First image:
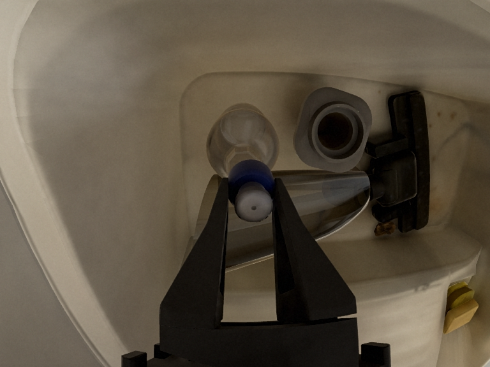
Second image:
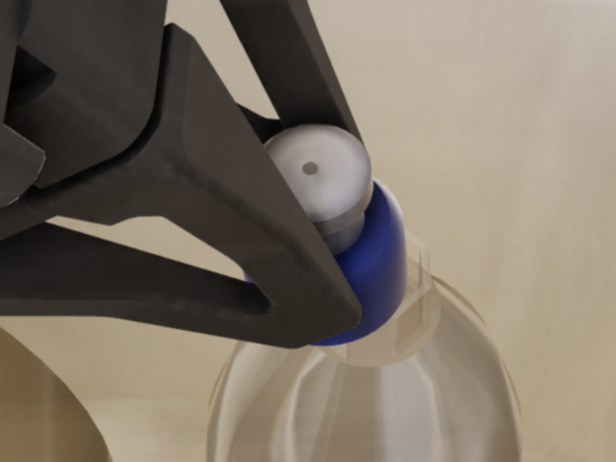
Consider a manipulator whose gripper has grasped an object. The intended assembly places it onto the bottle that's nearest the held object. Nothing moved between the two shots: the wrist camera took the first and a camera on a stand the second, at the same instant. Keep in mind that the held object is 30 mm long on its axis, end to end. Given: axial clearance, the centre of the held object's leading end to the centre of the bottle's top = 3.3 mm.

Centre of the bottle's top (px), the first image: (243, 167)
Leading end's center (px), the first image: (250, 180)
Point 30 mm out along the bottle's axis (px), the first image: (243, 186)
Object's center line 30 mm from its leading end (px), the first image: (253, 208)
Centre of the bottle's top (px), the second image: (370, 267)
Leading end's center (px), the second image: (327, 276)
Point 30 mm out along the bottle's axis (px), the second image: (374, 157)
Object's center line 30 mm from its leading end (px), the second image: (310, 168)
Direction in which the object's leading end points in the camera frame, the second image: [0.09, 0.56, 0.83]
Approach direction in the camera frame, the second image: [0.00, 0.58, 0.82]
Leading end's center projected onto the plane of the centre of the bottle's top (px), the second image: (327, 287)
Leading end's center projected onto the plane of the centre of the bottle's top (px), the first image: (250, 178)

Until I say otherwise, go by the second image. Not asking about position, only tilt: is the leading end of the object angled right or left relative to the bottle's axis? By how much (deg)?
Right, 5°

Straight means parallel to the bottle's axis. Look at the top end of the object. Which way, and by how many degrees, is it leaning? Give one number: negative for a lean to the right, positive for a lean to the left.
+5°

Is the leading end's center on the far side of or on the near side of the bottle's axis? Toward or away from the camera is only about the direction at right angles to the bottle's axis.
Near side

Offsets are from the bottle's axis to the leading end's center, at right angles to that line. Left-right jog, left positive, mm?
-6.9 mm

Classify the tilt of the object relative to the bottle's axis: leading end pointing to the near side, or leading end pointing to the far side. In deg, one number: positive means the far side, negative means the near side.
1

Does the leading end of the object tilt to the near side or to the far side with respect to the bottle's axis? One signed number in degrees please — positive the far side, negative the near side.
1
